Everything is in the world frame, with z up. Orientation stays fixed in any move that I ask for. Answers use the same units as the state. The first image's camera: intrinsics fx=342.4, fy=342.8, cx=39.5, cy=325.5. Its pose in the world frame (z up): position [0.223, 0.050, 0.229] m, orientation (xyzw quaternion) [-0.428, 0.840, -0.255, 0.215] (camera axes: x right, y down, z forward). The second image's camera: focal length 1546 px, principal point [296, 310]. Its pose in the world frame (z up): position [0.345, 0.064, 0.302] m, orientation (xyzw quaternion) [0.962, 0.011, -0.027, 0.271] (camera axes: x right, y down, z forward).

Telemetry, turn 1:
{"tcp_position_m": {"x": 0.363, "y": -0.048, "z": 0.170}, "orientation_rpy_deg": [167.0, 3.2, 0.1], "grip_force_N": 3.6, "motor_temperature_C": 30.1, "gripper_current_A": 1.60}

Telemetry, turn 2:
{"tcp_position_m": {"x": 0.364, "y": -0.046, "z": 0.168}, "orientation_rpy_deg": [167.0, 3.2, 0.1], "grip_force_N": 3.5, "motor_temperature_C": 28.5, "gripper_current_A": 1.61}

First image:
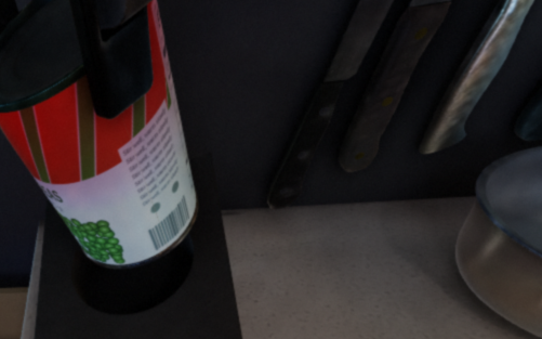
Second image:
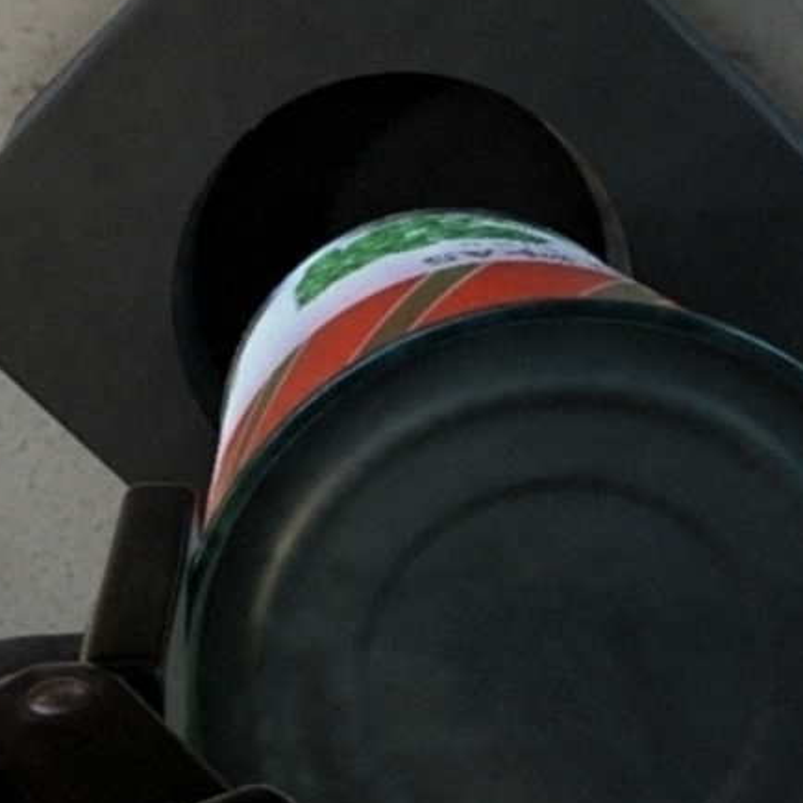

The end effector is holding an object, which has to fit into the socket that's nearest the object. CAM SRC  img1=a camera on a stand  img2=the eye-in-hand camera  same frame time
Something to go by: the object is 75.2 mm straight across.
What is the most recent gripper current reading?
1.61 A

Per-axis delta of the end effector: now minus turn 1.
{"x": 0.001, "y": 0.002, "z": -0.002}

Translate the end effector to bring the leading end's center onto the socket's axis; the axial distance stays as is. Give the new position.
{"x": 0.356, "y": -0.029, "z": 0.161}

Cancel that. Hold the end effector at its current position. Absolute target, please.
{"x": 0.364, "y": -0.046, "z": 0.168}
